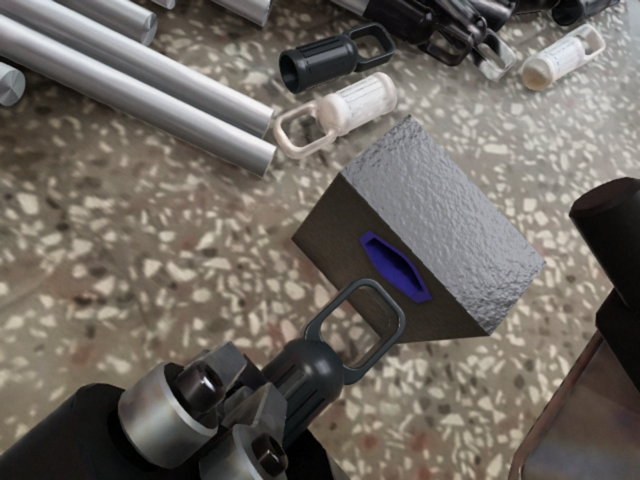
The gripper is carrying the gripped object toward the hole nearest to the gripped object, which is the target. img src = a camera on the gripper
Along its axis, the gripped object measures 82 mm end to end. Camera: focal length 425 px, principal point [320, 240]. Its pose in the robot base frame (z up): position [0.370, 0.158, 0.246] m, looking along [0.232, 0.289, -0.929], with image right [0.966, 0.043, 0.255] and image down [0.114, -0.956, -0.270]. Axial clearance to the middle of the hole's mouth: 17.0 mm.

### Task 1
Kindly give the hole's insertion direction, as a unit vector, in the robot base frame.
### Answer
[0.68, 0.73, 0.00]
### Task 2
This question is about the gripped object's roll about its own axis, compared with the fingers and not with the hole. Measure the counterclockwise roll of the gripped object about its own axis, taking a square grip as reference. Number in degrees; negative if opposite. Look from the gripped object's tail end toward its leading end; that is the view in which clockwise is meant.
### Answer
+5
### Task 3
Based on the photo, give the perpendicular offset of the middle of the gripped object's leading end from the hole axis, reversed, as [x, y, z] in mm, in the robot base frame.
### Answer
[-3.1, 2.9, -11.5]
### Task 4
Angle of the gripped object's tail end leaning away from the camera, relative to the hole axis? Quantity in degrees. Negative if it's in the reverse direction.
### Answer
+4
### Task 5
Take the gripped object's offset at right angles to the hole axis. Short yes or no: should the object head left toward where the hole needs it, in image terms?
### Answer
Yes
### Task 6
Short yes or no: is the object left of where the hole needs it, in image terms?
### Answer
No
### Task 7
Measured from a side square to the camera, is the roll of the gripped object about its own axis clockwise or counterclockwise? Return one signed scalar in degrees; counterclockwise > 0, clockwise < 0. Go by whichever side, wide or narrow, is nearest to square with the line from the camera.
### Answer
-11
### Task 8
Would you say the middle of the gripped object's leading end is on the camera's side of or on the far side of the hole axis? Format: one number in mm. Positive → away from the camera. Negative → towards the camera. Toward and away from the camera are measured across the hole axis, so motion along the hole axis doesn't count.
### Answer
-10.6
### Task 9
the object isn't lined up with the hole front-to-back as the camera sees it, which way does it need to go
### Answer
back, away from the camera
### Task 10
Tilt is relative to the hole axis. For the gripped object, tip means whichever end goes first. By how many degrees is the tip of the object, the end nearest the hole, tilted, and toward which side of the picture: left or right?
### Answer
2° to the right
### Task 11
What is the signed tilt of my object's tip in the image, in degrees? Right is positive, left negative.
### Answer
2°
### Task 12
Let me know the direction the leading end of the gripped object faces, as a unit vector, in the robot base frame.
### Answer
[0.70, 0.71, 0.07]
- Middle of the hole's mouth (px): [394, 267]
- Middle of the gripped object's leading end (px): [386, 296]
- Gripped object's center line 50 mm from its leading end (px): [293, 388]
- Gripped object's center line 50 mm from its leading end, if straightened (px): [296, 391]
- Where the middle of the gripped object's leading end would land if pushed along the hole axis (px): [412, 269]
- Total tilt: 4°
